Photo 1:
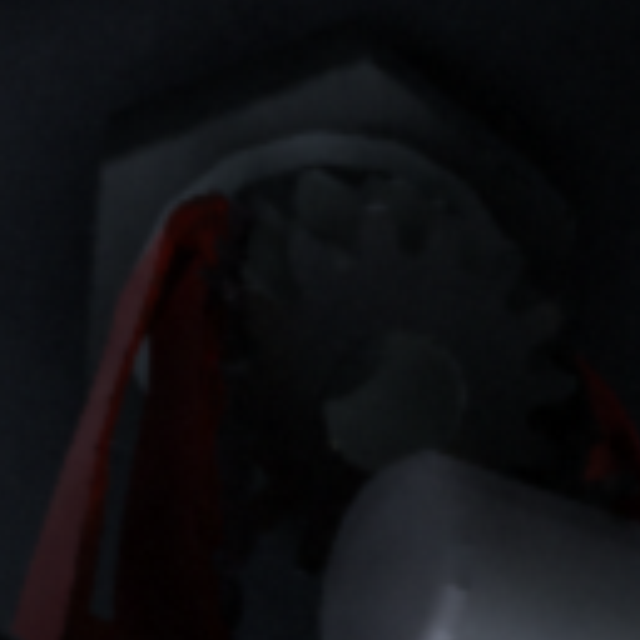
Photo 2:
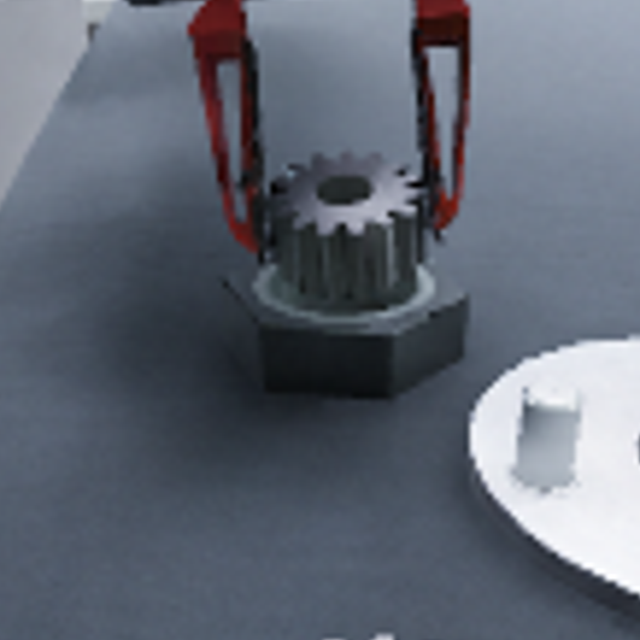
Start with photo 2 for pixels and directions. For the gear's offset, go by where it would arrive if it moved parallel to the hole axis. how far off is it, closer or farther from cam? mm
closer, 1.4 mm
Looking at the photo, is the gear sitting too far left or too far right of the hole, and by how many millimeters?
Too far right, 1.8 mm
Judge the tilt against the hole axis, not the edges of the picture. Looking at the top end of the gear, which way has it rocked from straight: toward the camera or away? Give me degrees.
Toward the camera, 14°
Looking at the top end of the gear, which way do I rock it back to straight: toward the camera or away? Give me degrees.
Away from the camera, 14°
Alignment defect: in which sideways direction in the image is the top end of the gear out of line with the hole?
Left
